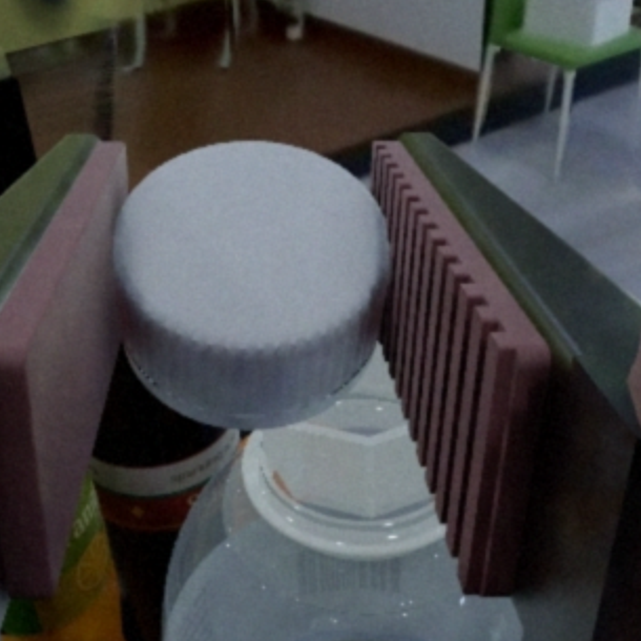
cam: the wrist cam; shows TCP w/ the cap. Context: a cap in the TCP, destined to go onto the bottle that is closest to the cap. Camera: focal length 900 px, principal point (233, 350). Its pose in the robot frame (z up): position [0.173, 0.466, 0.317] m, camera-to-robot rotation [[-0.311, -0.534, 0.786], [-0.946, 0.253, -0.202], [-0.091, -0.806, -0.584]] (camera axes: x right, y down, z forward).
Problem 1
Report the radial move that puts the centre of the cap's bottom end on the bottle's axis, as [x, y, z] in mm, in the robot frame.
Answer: [-6.0, -11.6, 0.0]

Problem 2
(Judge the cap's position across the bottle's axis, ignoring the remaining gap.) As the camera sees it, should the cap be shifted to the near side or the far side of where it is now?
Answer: the near side

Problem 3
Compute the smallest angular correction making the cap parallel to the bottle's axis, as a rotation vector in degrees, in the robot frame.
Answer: [2, 20, 0]

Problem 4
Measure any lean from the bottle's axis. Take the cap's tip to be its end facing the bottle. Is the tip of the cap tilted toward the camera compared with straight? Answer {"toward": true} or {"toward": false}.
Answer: {"toward": false}

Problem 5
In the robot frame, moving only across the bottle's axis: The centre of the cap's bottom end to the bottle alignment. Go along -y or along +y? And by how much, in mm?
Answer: -y, 11.6 mm

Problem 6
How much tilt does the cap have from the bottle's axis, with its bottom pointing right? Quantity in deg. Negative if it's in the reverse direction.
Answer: -5

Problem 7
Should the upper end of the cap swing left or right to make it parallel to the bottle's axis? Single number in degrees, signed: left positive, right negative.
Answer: 5

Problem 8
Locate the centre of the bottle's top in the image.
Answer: (361, 375)

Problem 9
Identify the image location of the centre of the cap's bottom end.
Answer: (249, 318)

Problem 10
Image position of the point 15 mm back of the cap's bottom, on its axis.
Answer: (250, 233)

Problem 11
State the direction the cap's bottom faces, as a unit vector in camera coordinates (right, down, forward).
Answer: [0.01, 0.57, 0.82]

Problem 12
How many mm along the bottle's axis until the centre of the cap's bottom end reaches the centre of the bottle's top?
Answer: 8.1 mm

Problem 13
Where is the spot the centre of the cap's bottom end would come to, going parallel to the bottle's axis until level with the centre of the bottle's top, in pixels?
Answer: (254, 373)
